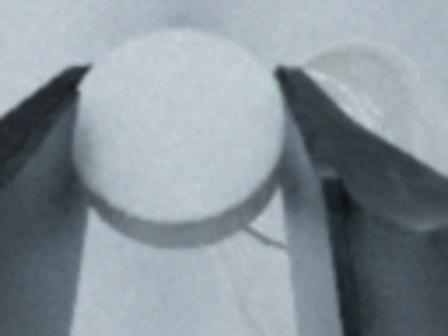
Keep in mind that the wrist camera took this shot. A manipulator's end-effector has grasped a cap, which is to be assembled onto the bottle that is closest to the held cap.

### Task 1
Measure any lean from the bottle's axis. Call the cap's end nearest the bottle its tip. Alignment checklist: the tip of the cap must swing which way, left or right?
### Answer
right

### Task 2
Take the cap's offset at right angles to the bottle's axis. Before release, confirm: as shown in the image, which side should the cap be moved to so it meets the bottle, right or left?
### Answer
Right

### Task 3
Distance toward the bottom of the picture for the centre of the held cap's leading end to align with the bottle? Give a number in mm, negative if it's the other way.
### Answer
-4.1

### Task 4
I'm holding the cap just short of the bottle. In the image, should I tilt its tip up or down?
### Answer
Up

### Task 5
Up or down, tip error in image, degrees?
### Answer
Down 12°

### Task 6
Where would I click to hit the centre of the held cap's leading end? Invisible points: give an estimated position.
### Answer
(180, 148)

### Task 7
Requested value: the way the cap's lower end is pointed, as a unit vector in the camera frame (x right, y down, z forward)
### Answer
[0.02, 0.52, 0.86]

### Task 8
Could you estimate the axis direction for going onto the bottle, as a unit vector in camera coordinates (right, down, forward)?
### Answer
[0.28, 0.31, 0.91]

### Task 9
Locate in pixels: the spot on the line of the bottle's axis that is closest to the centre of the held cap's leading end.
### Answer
(271, 120)

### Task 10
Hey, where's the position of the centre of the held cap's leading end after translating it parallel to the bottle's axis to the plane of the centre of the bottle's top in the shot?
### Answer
(213, 171)
